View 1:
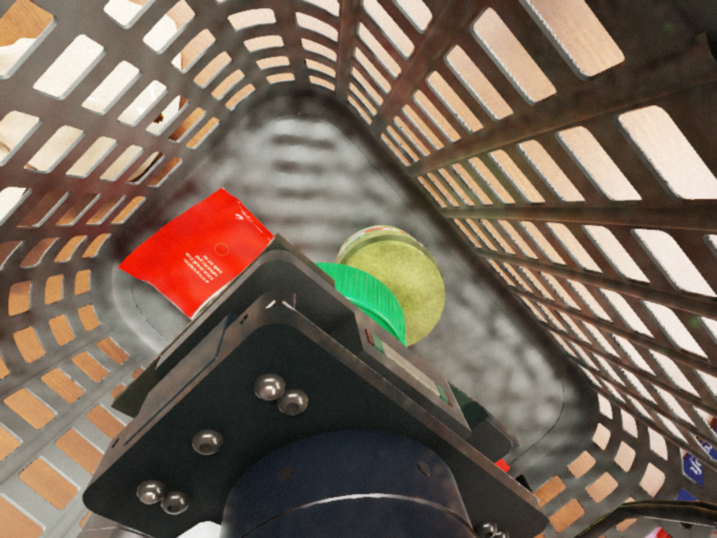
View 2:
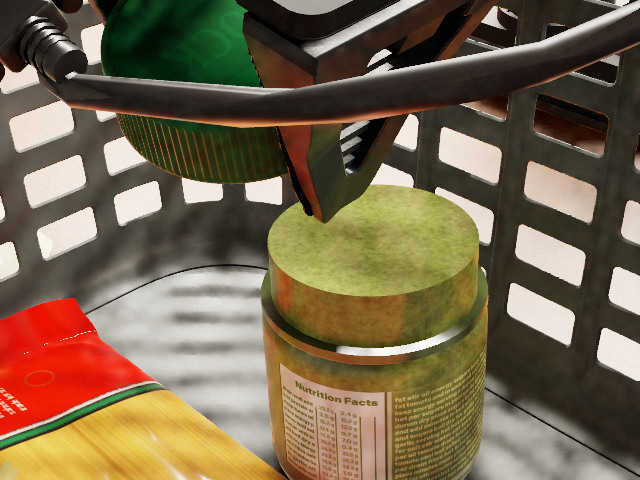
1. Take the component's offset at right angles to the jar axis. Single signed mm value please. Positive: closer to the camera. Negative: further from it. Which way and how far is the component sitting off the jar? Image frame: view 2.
-1
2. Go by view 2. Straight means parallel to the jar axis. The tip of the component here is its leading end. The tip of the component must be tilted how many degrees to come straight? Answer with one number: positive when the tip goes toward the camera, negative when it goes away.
+21.2°
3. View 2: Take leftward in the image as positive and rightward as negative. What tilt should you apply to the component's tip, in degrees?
3.5°
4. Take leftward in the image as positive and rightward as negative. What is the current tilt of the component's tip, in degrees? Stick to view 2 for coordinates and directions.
-3.5°
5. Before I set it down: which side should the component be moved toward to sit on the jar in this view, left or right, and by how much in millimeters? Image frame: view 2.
Right, 33 millimeters
